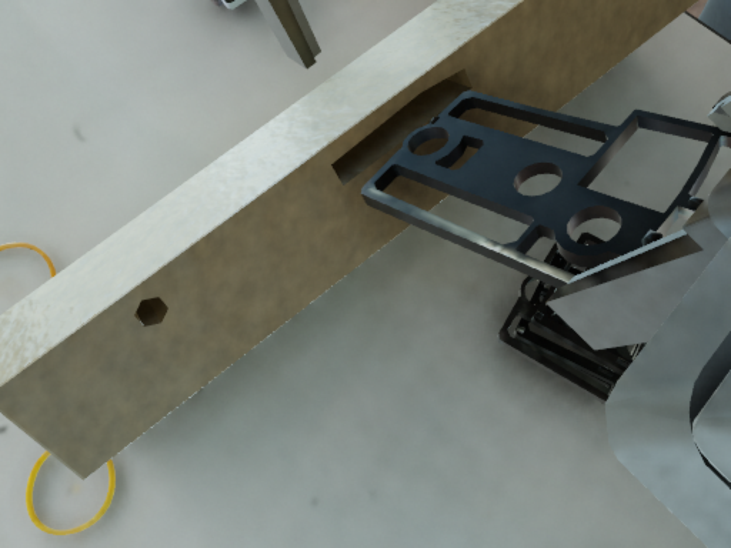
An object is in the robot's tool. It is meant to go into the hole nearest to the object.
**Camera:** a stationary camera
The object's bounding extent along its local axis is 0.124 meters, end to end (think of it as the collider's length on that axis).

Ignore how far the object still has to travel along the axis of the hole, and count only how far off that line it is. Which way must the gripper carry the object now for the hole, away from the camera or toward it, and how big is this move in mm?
Away from the camera, 3 mm.
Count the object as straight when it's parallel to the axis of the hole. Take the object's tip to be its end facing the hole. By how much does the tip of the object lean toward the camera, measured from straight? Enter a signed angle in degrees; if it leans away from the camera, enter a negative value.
12°
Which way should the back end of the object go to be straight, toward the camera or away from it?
Toward the camera, by 12°.
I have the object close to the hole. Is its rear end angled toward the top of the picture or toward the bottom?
Top
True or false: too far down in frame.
True
